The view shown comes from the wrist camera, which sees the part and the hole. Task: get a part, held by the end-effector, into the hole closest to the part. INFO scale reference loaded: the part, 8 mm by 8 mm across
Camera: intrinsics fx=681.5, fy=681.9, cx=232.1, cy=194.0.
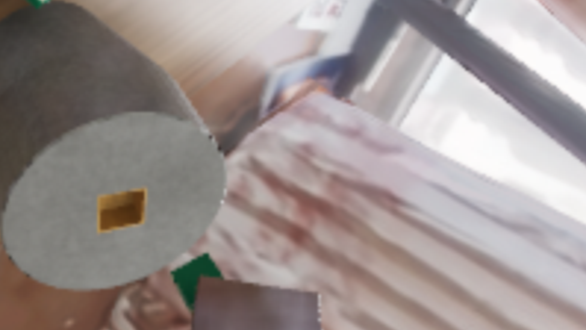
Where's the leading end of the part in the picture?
(193, 273)
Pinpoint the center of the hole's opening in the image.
(121, 210)
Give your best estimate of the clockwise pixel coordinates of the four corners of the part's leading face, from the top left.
(170, 271), (207, 251), (215, 275), (179, 294)
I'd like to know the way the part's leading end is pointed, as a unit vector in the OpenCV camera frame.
[-0.47, -0.61, 0.64]
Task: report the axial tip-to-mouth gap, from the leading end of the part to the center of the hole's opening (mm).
33 mm
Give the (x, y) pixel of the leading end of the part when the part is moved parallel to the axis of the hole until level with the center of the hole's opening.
(137, 166)
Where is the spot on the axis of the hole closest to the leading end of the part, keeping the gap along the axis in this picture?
(172, 319)
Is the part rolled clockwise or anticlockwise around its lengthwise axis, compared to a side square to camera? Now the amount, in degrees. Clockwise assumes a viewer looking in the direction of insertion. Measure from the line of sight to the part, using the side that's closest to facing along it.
Can't tell exactly from this view: somewhere between 15° clockwise and 15° anticlockwise. A closer look or another angle would help.
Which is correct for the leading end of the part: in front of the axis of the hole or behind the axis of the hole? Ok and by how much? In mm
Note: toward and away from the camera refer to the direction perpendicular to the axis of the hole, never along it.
in front, 11 mm
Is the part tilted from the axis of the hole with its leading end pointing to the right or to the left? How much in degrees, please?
Unclear from this view: somewhere between 17° left and 12° right. A closer look or another angle would help.
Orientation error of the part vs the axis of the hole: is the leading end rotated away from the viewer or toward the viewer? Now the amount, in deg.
Can't tell exactly from this view: probably between 4° toward and 24° away. I'd look again from closer, or from another side.
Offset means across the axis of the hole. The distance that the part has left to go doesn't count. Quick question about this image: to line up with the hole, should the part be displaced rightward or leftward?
It should be displaced leftward.
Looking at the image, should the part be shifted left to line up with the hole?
Yes
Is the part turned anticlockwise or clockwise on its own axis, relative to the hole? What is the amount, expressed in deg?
Can't tell exactly from this view: probably between 13° anticlockwise and 43° anticlockwise. A closer look or another angle would help.
